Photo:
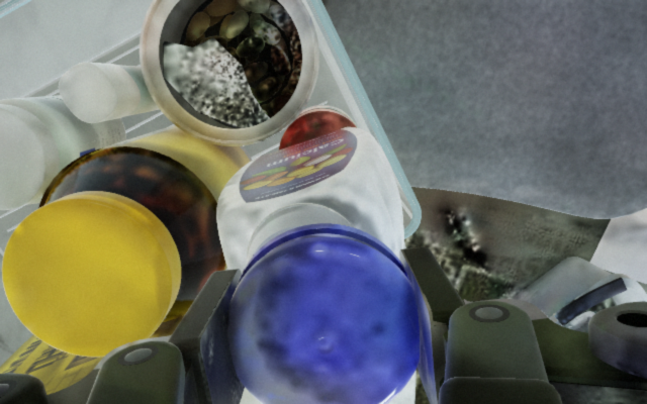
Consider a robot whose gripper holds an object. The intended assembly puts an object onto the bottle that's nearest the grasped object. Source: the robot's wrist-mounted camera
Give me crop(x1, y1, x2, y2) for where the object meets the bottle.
crop(190, 144, 450, 404)
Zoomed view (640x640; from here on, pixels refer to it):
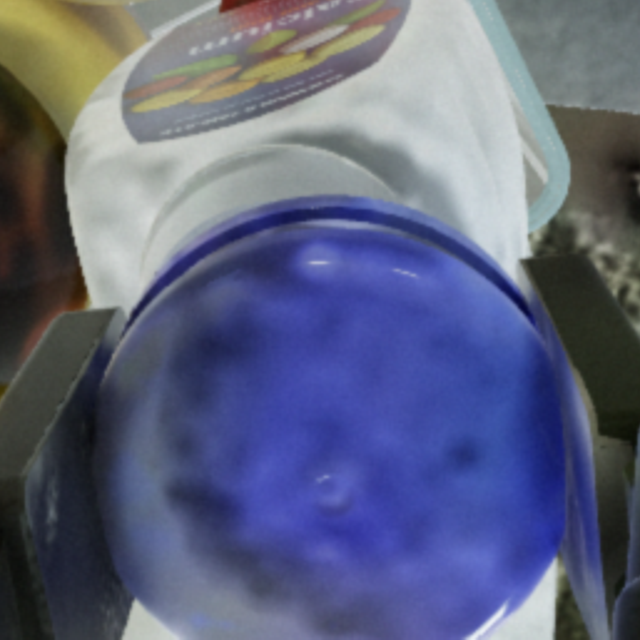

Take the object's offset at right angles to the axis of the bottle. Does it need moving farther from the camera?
Yes.

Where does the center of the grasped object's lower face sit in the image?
(331, 406)

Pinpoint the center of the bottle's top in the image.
(281, 338)

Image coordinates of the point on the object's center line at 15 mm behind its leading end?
(332, 490)

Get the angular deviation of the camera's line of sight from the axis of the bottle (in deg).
22°

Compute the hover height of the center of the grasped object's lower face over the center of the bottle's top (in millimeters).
20.7 mm

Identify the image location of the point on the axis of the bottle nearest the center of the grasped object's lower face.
(274, 425)

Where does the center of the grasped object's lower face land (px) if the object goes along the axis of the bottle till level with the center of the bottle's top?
(330, 321)
